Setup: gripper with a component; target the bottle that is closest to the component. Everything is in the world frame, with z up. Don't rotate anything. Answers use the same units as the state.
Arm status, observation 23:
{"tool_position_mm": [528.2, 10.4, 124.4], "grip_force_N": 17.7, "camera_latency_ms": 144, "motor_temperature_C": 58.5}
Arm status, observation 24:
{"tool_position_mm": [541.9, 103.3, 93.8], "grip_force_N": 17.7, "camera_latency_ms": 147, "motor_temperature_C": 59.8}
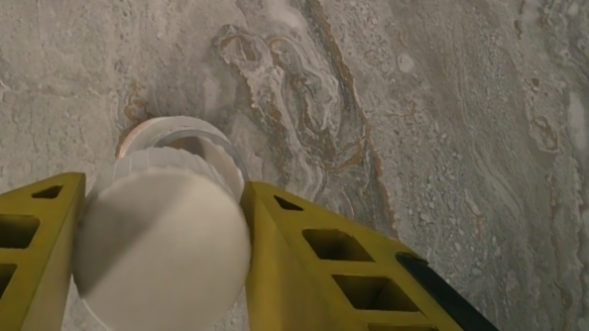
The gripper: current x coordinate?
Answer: 541.9
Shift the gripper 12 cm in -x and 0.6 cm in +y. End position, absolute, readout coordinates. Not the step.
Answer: [421.9, 109.3, 93.8]
